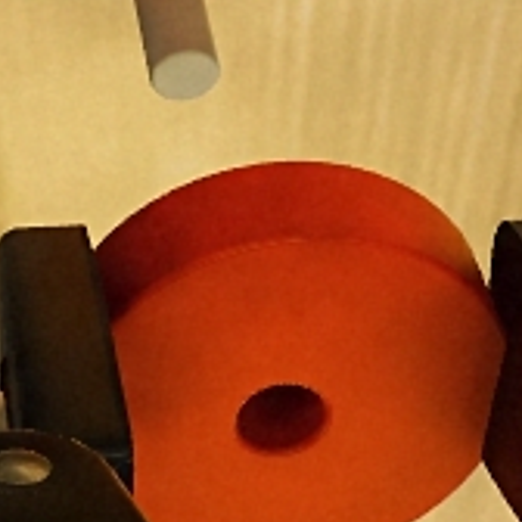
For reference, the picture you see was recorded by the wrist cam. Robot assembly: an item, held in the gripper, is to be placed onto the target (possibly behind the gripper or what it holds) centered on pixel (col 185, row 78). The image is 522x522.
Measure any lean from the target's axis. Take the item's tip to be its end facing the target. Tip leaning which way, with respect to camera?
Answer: Away from the camera.
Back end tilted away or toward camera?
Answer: toward
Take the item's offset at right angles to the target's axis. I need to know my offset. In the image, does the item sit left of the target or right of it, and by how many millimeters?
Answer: Right of it, 2.3 mm
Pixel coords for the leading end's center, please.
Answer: (267, 332)
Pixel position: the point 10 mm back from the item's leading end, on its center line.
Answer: (289, 412)
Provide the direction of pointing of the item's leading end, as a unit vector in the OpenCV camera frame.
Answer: [-0.07, -0.61, 0.79]
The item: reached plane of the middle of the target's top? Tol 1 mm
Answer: No
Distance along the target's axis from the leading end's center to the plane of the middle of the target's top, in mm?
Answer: 31.0 mm
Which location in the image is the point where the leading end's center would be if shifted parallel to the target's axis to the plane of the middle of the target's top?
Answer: (209, 73)
